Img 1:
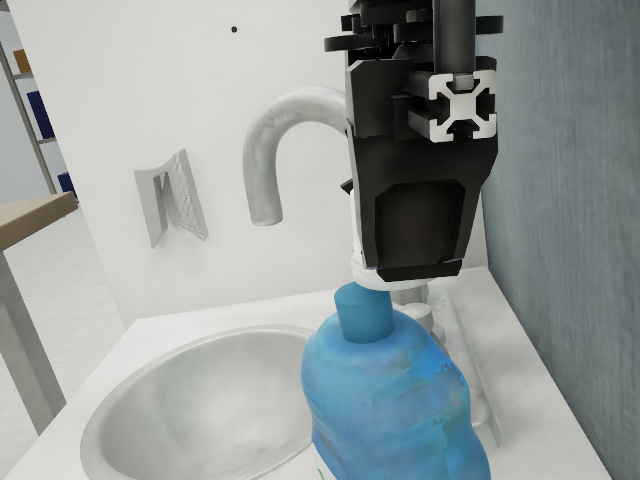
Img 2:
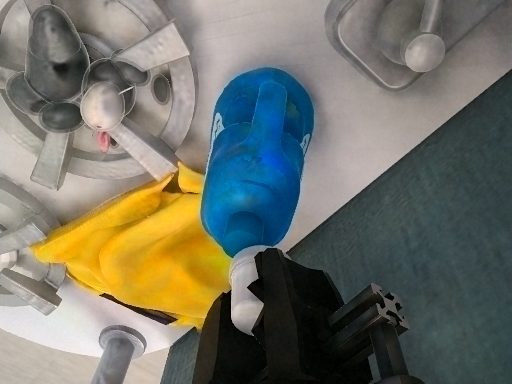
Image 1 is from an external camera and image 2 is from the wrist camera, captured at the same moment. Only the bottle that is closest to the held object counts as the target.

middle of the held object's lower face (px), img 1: [399, 271]
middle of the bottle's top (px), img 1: [360, 290]
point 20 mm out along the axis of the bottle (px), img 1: [347, 221]
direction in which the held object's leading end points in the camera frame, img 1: [0.19, 0.93, 0.30]
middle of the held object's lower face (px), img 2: [262, 269]
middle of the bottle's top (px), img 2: [241, 246]
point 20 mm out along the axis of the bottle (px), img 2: [235, 284]
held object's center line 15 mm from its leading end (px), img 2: [260, 299]
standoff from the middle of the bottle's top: 4 mm
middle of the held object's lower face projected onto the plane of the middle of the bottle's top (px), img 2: [263, 262]
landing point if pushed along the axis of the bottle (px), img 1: [401, 284]
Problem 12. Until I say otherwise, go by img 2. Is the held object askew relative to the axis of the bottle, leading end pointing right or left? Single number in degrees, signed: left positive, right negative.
1
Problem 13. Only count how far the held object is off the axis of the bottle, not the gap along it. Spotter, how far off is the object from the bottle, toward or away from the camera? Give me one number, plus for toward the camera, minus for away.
-7 mm
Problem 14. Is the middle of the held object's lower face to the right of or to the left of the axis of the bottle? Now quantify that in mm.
right, 9 mm
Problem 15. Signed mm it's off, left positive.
-9 mm
